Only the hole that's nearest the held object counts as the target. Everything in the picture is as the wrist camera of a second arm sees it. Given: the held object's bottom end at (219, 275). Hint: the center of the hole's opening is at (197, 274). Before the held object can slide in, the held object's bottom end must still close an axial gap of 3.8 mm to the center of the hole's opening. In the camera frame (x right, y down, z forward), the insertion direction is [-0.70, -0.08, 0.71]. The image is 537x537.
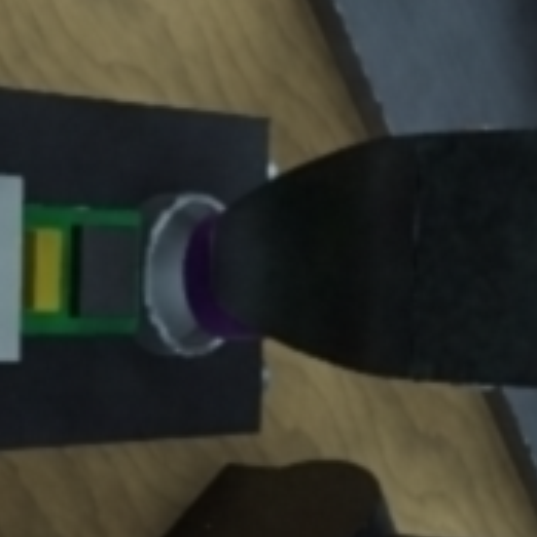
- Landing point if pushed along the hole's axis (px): (198, 275)
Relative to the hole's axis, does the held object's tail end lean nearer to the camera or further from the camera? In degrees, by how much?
Further, 1°
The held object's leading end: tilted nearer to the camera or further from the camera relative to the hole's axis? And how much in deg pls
Nearer, 1°
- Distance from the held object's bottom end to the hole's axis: 0.3 mm
